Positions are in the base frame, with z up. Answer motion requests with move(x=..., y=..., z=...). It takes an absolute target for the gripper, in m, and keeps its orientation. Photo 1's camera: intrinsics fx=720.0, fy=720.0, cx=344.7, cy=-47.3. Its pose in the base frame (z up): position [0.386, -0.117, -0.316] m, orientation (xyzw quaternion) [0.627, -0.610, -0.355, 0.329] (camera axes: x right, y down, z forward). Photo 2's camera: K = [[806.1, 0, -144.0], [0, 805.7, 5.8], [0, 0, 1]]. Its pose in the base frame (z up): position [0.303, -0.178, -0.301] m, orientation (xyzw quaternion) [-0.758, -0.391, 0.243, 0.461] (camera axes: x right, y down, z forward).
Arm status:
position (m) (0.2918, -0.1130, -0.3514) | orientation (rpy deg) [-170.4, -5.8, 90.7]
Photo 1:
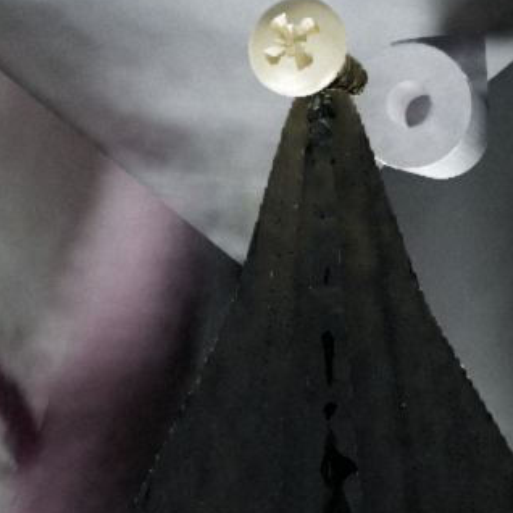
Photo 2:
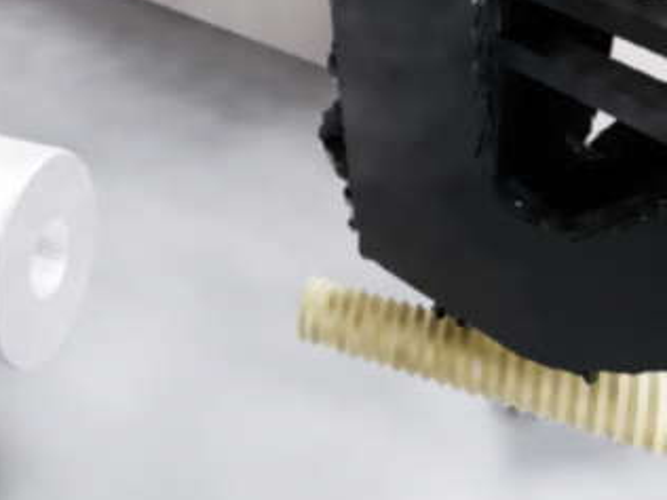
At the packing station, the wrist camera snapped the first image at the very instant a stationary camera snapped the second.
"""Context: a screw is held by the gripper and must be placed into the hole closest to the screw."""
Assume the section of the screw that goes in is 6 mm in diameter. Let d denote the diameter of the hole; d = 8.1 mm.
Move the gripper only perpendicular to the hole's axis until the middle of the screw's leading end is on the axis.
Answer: move(x=0.2929, y=-0.1178, z=-0.3505)
